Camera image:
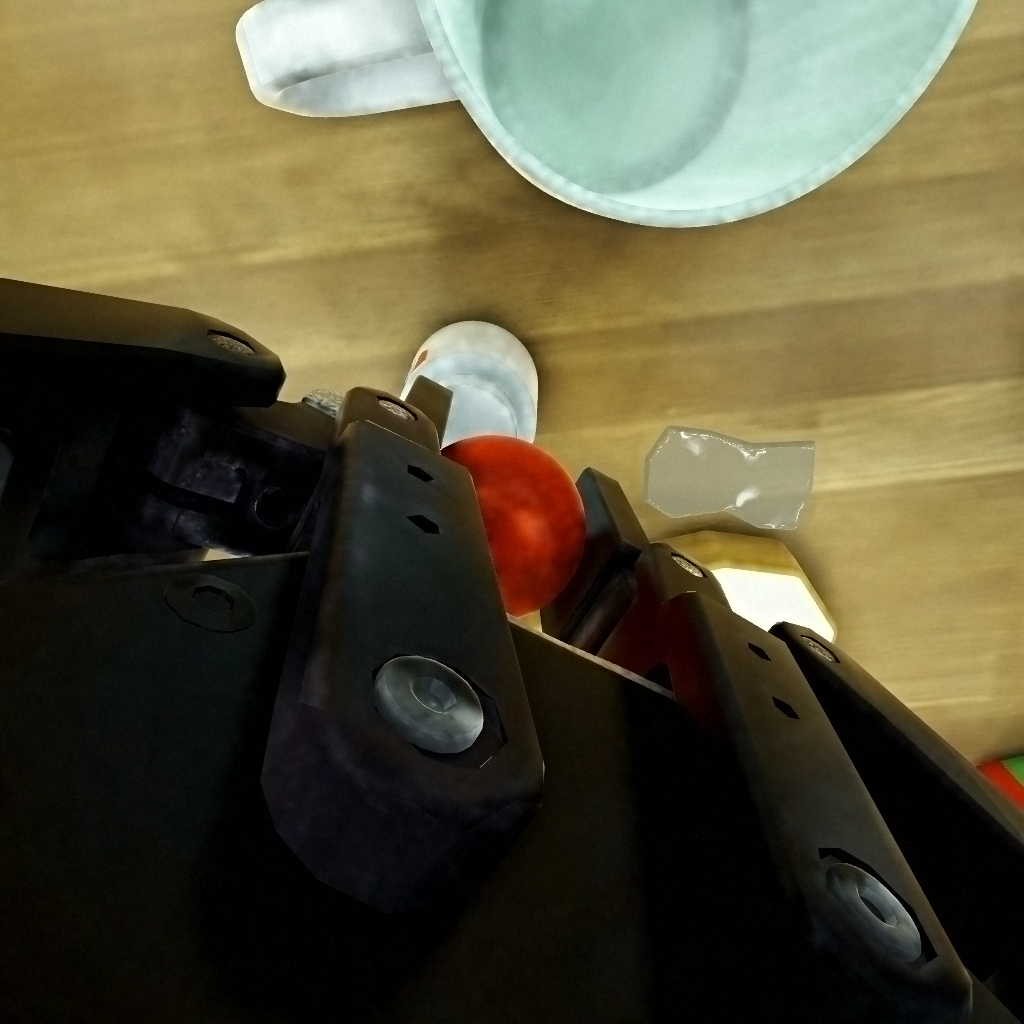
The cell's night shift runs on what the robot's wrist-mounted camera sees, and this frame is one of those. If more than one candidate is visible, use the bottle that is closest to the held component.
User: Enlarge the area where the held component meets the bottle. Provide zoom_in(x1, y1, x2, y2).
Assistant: zoom_in(300, 330, 700, 730)
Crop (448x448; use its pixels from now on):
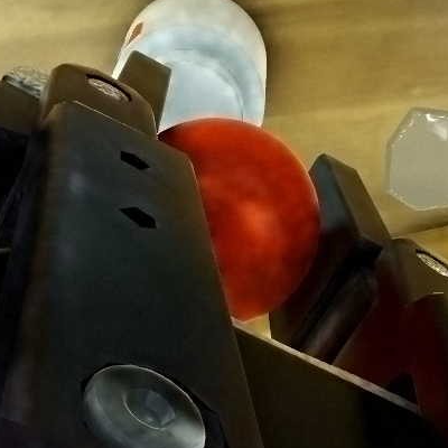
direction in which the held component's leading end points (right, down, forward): [-0.07, -0.30, 0.95]
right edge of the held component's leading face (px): (315, 228)
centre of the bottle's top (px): (182, 121)
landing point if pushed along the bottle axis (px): (218, 146)
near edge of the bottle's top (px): (189, 61)
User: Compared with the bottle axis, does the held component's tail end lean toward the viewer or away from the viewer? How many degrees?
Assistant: toward, 5°
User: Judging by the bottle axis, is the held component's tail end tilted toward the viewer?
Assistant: yes
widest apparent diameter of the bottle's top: 123 px
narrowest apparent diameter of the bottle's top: 116 px
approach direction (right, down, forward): [-0.01, -0.38, 0.93]
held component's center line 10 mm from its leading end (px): (217, 241)
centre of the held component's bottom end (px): (214, 217)
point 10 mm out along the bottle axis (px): (179, 138)
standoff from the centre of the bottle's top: 33 mm
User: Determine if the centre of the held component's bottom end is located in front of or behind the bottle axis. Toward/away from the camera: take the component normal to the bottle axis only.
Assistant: behind
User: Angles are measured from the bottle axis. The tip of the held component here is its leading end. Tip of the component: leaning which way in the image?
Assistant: Left
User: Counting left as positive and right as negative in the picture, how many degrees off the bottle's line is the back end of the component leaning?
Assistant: -3°
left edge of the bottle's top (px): (121, 113)
